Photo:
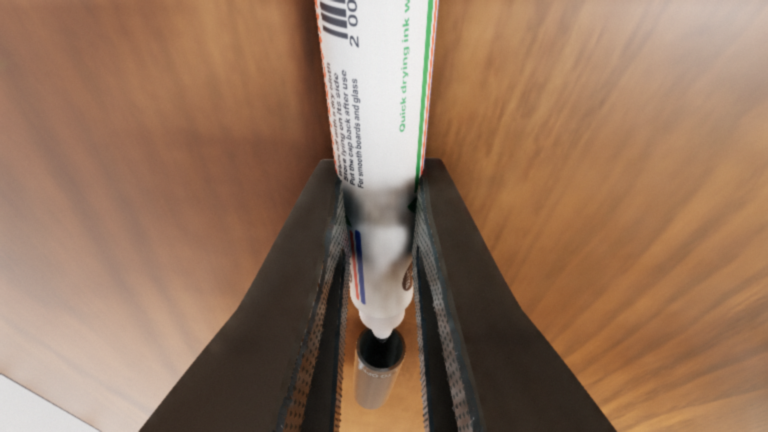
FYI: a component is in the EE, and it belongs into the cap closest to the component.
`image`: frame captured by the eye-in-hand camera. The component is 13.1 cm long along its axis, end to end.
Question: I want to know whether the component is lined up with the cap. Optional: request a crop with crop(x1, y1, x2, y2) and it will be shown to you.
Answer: crop(320, 270, 440, 390)
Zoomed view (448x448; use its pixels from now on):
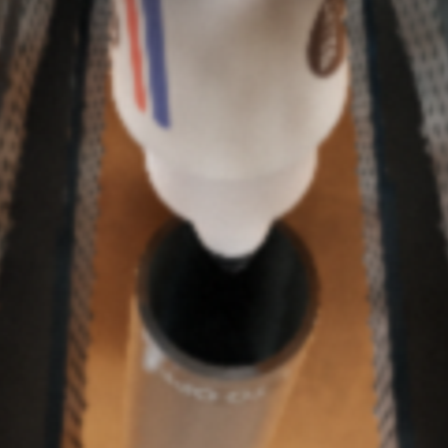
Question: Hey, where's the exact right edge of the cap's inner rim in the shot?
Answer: [308, 306]
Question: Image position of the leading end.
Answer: [233, 260]
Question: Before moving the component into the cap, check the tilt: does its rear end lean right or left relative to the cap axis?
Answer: left
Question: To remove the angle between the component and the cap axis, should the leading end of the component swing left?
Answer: yes
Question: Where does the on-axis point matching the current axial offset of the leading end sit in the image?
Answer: [230, 278]
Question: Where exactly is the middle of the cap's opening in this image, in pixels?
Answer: [228, 286]
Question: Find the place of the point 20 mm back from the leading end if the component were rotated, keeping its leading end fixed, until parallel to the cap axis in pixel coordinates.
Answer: [261, 137]
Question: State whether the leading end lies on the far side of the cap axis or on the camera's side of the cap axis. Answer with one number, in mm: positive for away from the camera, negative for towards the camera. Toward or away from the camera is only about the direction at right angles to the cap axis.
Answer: 1.6
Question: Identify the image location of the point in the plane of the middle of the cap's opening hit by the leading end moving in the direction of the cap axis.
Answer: [231, 268]
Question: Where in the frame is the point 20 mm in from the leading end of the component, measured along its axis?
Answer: [231, 132]
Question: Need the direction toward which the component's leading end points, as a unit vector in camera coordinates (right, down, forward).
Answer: [0.00, 0.69, 0.72]
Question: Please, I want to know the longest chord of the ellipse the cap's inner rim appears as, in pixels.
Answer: 164
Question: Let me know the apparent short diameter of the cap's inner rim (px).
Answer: 155
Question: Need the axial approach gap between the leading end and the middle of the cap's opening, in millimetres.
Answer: 1.5
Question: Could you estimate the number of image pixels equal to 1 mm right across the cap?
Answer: 12.2
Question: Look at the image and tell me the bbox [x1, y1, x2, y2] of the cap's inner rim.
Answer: [146, 210, 309, 368]
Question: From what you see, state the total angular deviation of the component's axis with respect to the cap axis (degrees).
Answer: 6
